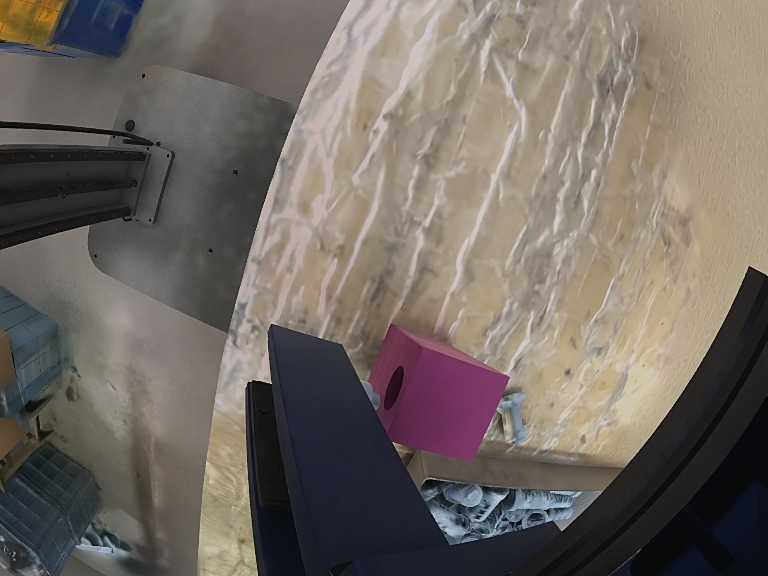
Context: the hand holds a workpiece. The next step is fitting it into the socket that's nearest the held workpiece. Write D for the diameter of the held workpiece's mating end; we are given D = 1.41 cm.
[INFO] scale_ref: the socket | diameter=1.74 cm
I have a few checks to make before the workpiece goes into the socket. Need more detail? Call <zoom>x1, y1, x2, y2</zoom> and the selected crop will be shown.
<zoom>300, 310, 460, 470</zoom>
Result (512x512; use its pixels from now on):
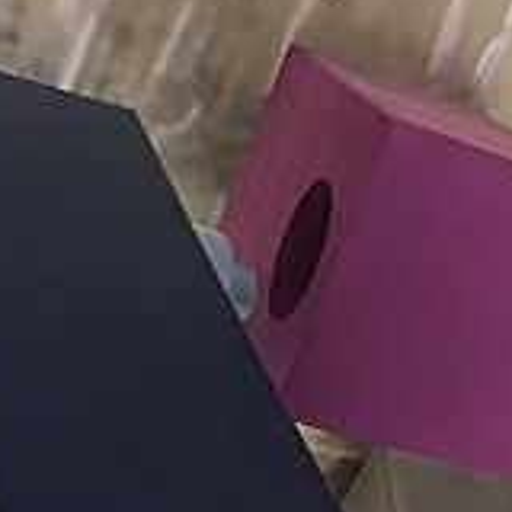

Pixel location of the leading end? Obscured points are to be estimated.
[241, 304]

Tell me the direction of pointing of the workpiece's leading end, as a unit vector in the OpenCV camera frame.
[0.88, 0.38, 0.28]

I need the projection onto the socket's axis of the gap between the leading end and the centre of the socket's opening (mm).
4.0 mm

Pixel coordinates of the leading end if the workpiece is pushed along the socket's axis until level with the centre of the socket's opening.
[273, 314]

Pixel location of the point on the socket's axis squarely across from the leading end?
[266, 239]

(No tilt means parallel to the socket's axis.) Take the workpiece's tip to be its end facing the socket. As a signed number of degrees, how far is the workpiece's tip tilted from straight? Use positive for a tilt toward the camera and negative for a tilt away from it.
-8°

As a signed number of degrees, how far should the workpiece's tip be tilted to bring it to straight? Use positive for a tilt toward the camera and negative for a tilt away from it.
+8°

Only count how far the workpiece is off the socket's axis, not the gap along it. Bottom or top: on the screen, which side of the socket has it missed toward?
bottom

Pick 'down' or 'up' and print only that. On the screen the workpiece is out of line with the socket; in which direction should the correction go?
up

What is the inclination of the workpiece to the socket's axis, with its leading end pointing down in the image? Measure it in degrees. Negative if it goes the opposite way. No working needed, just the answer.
-1
